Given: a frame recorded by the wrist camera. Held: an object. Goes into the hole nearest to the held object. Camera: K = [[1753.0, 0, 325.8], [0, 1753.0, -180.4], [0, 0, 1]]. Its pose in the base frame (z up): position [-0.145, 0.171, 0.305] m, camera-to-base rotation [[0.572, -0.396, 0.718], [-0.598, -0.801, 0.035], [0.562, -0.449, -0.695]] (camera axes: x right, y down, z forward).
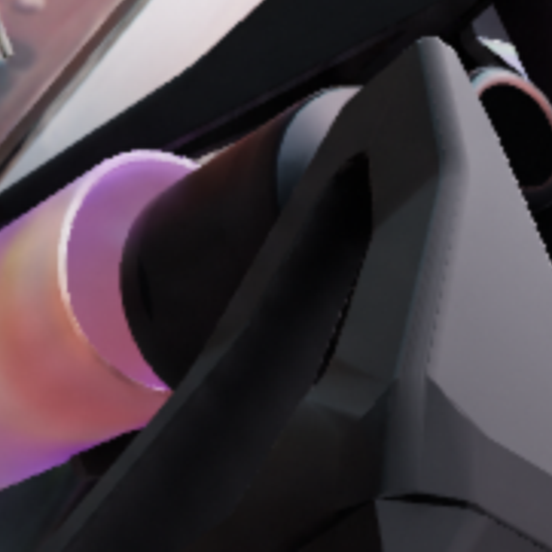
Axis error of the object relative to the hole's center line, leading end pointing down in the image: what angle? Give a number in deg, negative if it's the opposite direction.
1
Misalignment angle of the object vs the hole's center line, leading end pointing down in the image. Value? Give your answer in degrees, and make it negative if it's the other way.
1
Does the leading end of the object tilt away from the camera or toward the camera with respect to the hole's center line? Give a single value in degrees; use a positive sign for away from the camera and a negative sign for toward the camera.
-2
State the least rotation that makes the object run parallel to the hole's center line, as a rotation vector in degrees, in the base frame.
[1, -2, 0]
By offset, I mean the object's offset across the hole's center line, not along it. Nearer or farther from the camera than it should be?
nearer
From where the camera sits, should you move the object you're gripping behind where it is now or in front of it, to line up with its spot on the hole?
Behind
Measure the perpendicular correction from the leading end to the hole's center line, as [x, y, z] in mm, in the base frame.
[4.4, 4.3, 0.0]
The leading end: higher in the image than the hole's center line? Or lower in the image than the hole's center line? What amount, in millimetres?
lower, 5.2 mm
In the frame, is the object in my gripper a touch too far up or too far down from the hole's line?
down
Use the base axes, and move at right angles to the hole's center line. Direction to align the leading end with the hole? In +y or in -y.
+y
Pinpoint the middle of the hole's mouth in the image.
(168, 272)
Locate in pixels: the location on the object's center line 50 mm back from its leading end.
(498, 144)
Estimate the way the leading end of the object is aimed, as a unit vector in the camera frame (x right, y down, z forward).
[-0.58, 0.47, 0.67]
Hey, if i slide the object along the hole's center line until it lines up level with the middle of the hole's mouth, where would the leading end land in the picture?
(166, 322)
